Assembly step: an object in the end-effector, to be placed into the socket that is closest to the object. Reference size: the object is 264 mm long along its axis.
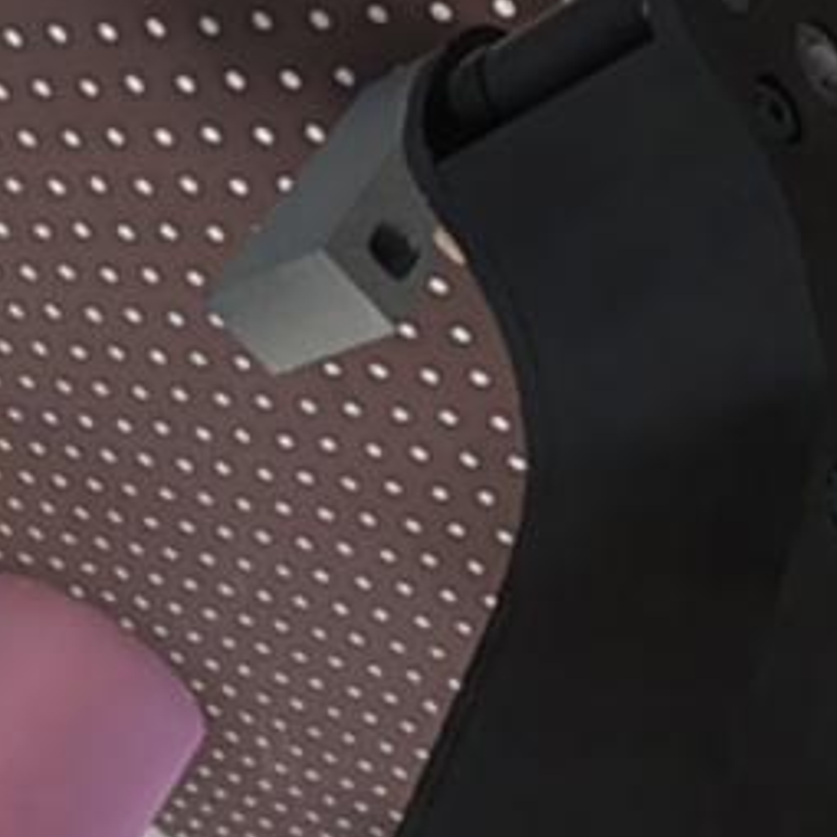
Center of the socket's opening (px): [394, 248]
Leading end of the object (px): [451, 238]
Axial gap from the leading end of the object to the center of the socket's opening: 14 mm
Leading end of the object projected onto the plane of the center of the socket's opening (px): [389, 263]

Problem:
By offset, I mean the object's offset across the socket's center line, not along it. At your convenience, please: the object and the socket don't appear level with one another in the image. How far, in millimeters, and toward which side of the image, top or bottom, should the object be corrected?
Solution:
Toward the top, 2 mm

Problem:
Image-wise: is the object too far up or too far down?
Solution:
Too far down

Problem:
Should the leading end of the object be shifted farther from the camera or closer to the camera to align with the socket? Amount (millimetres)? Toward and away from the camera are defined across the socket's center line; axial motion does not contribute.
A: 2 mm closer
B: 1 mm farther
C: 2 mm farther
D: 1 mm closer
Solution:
C

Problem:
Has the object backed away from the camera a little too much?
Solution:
No

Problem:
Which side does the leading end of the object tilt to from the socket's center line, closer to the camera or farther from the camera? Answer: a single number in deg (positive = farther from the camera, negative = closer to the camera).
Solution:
3.5
